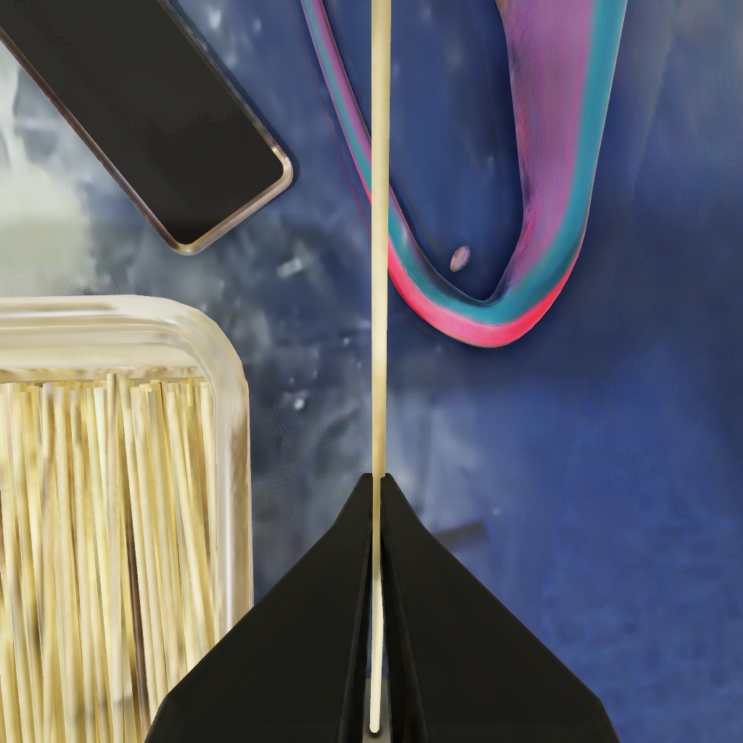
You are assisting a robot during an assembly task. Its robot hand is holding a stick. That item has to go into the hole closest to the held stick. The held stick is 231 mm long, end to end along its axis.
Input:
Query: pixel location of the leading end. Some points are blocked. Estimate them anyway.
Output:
[374, 726]
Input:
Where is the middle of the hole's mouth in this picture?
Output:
[374, 730]
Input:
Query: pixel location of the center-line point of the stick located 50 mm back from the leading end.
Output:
[375, 638]
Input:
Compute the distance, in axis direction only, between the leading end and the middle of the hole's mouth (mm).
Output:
2.6 mm
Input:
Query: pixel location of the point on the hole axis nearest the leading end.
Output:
[374, 725]
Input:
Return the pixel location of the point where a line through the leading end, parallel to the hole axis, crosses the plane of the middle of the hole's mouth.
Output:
[374, 731]
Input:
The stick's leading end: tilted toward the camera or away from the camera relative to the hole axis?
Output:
Away
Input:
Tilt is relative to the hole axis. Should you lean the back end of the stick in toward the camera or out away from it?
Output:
away
